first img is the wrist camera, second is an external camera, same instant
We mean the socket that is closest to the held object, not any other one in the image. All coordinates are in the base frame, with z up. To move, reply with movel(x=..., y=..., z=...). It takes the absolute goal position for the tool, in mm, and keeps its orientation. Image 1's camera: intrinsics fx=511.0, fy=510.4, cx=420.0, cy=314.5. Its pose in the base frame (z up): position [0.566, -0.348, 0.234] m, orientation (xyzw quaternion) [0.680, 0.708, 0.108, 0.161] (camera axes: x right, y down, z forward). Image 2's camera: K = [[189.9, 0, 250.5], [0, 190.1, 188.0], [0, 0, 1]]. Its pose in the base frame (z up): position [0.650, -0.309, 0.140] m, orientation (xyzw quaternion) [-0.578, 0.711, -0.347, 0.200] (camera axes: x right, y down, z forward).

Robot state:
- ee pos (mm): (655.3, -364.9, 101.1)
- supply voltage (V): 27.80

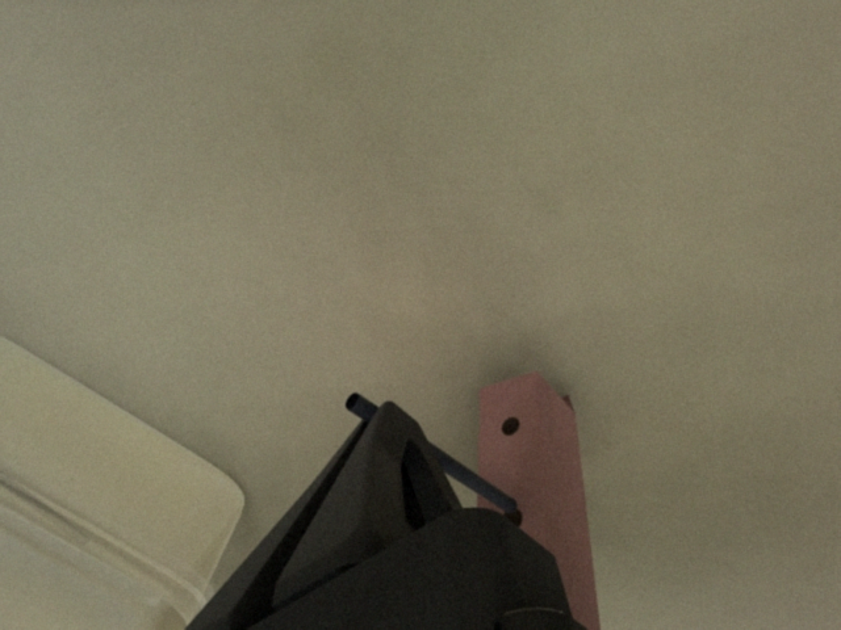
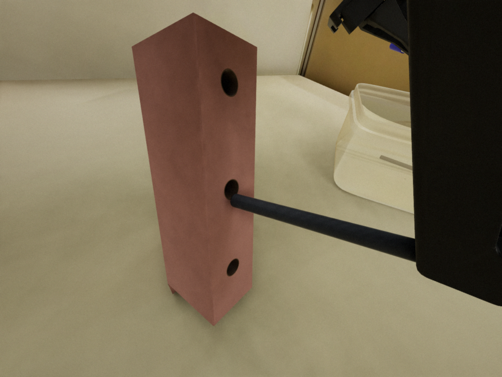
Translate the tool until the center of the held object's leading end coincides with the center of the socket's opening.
movel(x=659.2, y=-364.4, z=103.5)
